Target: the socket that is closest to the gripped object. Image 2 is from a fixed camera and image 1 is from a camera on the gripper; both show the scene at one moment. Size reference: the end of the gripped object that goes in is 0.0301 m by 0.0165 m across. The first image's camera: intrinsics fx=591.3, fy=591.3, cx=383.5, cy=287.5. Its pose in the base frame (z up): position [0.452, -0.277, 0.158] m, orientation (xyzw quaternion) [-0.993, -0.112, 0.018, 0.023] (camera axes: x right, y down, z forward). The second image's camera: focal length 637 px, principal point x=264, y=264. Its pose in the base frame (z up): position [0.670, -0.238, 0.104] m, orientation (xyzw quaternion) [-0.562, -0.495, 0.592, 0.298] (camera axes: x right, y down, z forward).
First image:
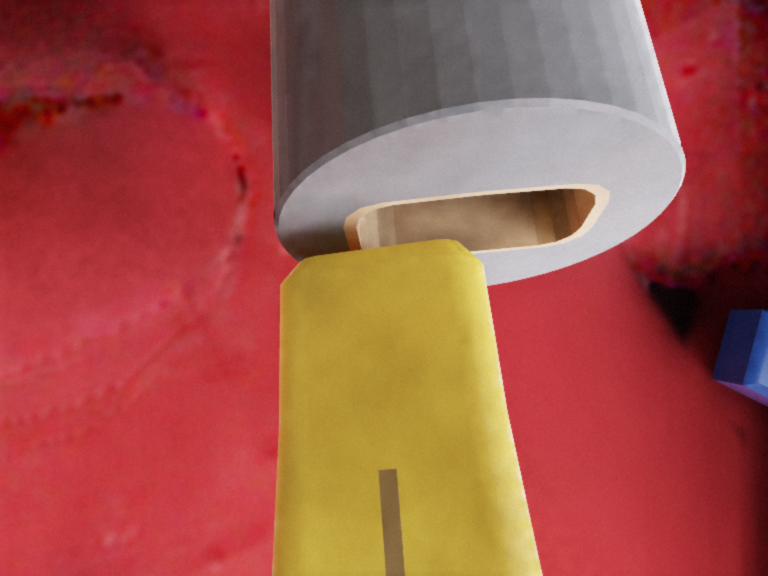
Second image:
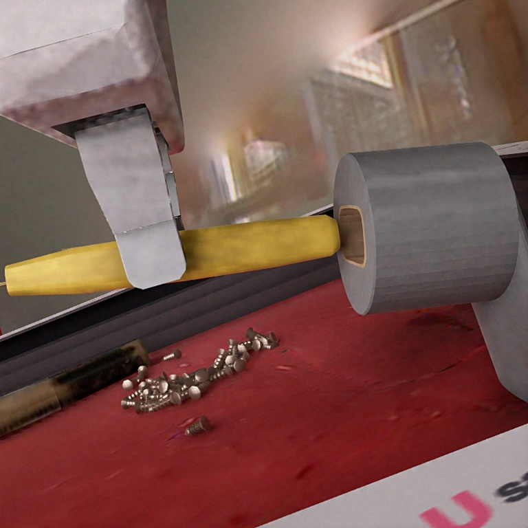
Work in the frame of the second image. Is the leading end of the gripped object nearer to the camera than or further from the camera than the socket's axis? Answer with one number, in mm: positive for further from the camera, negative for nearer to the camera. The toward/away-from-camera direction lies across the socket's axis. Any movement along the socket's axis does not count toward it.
12.9

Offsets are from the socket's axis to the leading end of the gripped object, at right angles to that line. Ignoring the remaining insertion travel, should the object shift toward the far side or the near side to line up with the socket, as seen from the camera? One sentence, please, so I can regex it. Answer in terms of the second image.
It should shift toward the near side.

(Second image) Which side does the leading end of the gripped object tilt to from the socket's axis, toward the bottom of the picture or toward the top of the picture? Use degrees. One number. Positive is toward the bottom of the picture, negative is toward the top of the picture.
-3

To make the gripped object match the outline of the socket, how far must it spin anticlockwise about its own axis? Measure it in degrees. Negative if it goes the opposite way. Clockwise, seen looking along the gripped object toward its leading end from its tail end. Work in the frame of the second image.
-7

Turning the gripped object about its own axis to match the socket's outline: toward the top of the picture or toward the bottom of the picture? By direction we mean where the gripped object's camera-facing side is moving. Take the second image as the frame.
down

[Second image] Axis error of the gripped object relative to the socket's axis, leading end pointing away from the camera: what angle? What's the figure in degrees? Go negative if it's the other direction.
-1

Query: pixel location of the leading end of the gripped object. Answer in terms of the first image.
x=382, y=259

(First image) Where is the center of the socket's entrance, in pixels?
x=472, y=226

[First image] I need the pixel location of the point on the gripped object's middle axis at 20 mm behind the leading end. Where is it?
x=393, y=407

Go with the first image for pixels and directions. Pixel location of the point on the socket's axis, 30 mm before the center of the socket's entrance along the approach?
x=504, y=450

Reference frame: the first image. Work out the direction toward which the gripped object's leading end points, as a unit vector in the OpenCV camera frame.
[-0.07, -0.95, 0.29]

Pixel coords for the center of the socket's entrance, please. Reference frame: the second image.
x=351, y=234

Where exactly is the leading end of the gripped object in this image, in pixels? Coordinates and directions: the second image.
x=333, y=235

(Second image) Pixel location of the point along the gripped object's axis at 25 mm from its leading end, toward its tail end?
x=263, y=246

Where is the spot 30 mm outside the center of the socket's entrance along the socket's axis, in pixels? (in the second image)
x=262, y=244

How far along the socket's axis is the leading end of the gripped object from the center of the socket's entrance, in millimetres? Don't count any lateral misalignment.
3.4 mm

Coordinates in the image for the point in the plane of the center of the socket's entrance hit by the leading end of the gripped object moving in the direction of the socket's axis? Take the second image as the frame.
x=342, y=234

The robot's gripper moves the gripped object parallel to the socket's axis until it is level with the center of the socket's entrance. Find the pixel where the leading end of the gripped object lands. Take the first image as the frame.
x=380, y=237

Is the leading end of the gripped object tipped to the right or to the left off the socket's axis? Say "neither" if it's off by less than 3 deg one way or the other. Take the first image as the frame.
neither

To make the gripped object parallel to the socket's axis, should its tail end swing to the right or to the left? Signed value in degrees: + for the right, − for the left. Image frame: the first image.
1
